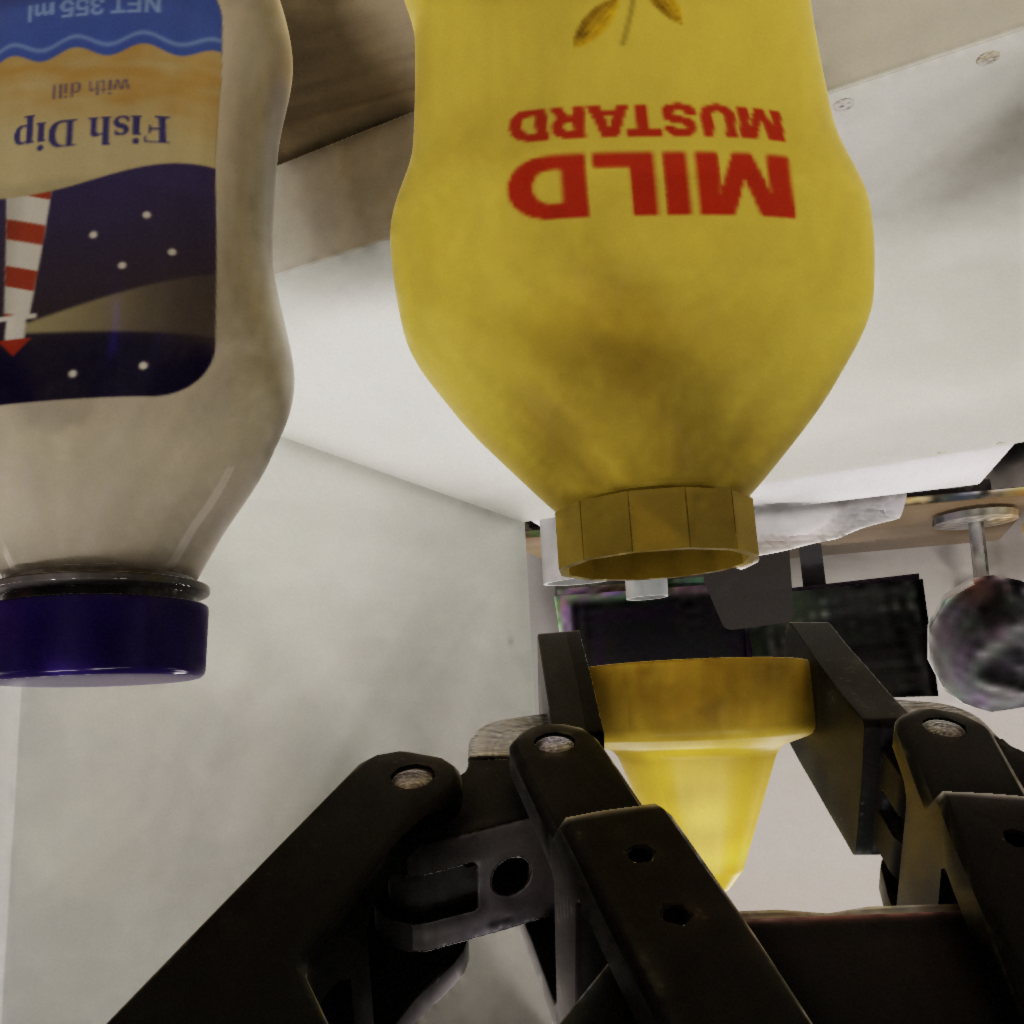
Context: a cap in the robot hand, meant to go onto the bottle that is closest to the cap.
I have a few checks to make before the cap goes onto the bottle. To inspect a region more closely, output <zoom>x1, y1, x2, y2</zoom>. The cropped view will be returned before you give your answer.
<zoom>430, 470, 860, 900</zoom>
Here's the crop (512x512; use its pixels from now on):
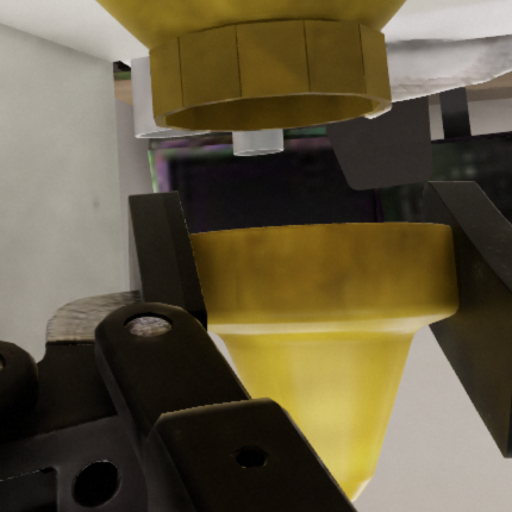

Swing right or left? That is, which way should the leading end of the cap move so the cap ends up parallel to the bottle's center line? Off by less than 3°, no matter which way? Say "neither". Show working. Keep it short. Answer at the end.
Leading end at (309, 233)
30 mm back along its center line: (326, 458)
If it were straight, that would be at (330, 458)
The difference has a component of 4.4 px left
At about 7.56 px/mm, that's 4.4 / 7.56 = 0.6 mm
Its rear end leans asin(0.6 / 30) = 1° that way, so its leading end points right
So: neither

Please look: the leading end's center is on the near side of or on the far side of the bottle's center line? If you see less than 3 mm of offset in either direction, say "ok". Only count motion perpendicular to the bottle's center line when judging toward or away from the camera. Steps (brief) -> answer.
Leading end at (309, 233), bottle at (269, 114)
Gap along the axis ≈ 16.0 mm
Pushed straight on, it lands at (298, 120)
Its miss has a component of 8.3 px to the far side
Scale that way ≈ 1.06 px/mm
Offset = 8.3 / 1.06 = 7.8 mm
So: far side
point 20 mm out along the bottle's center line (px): (282, 262)
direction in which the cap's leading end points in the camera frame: [-0.03, -0.97, 0.22]
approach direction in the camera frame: [-0.05, -0.97, 0.22]
